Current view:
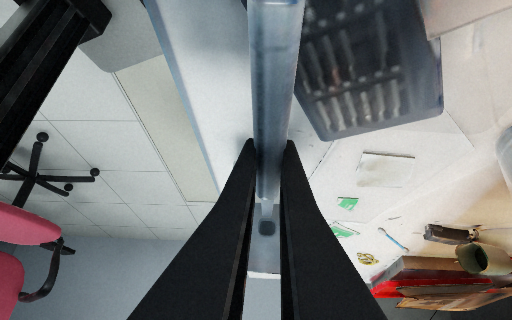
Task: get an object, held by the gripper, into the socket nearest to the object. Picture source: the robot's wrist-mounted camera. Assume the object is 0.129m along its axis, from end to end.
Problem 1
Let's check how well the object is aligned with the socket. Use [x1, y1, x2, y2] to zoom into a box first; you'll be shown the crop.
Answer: [210, 180, 310, 280]
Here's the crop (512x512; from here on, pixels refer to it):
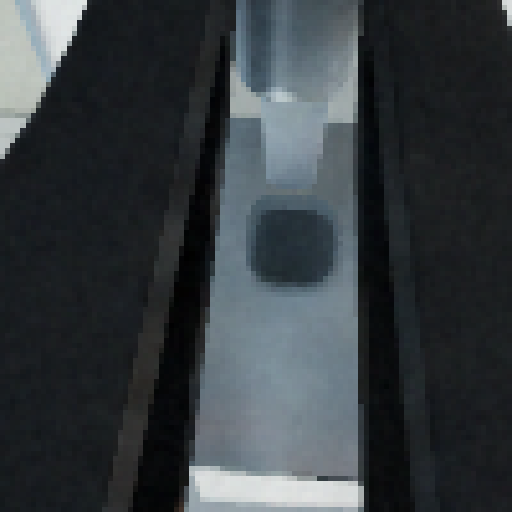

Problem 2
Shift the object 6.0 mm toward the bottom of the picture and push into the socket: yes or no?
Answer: No. Tilt the object's tail end 10° toward the bottom of the picture, pivoting on its leading end. Then make that move, and guide it straight in.
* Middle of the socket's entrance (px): (291, 239)
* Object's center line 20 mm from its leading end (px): (294, 98)
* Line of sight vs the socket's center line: 6°
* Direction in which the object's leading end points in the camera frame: [0.02, 0.47, 0.88]

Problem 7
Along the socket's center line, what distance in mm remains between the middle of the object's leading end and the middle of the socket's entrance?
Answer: Can't tell exactly when looking along the axis: about 0 to 19 mm. A side view would help.
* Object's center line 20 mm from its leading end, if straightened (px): (289, 133)
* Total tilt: 10°
